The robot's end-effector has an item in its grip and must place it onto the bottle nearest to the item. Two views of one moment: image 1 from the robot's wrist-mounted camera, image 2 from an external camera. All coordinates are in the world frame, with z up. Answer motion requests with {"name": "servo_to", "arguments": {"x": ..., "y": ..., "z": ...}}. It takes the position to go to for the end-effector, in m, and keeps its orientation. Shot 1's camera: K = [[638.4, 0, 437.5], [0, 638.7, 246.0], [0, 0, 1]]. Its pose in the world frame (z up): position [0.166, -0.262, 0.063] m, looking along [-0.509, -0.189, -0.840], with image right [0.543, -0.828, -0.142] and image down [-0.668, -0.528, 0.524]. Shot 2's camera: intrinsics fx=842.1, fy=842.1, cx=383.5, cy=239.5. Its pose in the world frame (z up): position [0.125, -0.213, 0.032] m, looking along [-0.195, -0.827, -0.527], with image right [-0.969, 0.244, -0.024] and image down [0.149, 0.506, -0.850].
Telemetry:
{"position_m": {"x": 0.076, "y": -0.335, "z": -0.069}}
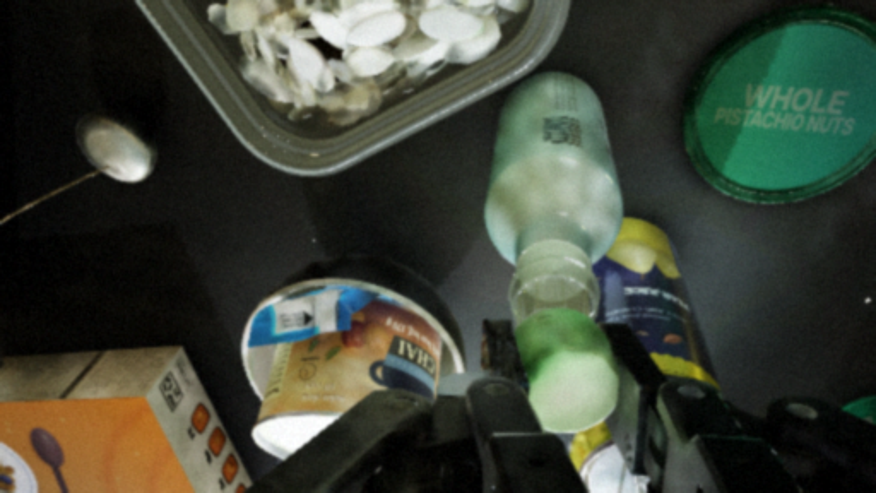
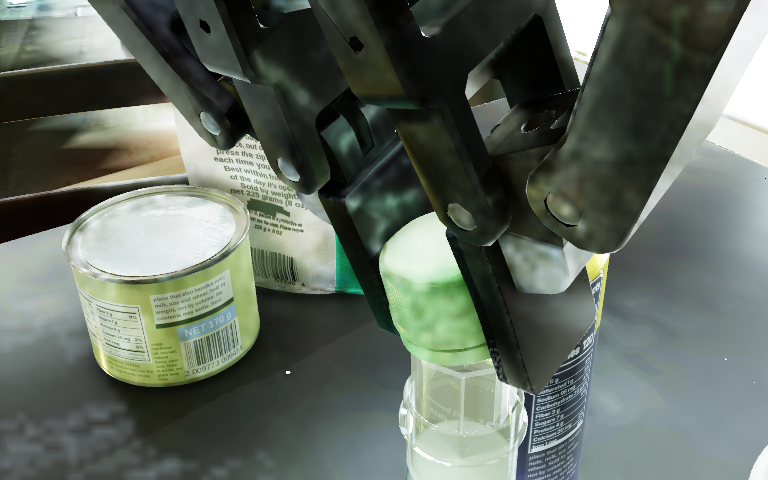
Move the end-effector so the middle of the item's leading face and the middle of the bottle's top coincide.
{"name": "servo_to", "arguments": {"x": 0.076, "y": -0.335, "z": -0.074}}
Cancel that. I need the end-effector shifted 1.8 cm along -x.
{"name": "servo_to", "arguments": {"x": 0.058, "y": -0.335, "z": -0.069}}
